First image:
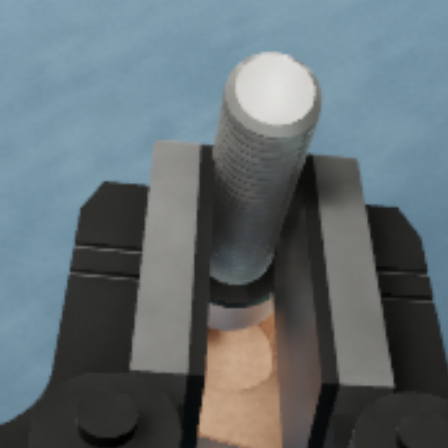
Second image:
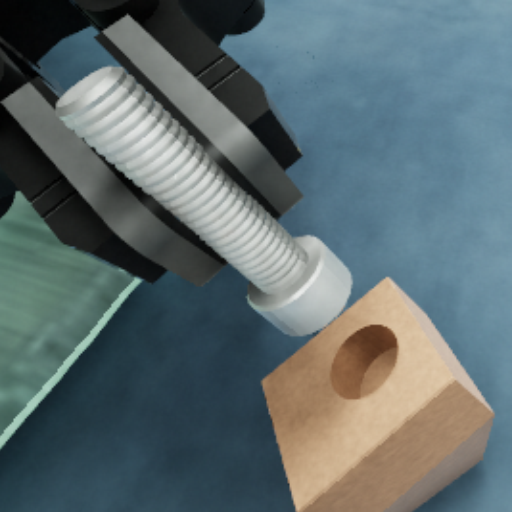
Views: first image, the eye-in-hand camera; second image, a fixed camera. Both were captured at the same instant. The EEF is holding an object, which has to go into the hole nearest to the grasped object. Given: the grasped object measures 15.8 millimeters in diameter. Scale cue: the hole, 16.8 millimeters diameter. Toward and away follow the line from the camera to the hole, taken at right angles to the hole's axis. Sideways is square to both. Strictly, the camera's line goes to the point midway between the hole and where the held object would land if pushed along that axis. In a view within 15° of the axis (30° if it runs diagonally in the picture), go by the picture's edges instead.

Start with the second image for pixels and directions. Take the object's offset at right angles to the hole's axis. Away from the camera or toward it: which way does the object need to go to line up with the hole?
away
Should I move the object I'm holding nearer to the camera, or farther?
I should move it farther.
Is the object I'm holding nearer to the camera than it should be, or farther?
It's nearer than it should be.
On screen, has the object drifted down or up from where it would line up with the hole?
Up
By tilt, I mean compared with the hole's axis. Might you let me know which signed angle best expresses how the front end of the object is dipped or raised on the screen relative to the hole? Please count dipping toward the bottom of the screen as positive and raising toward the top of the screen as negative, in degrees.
+3°
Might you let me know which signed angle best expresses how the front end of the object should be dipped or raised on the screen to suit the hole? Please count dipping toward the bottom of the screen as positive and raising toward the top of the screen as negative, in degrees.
-3°
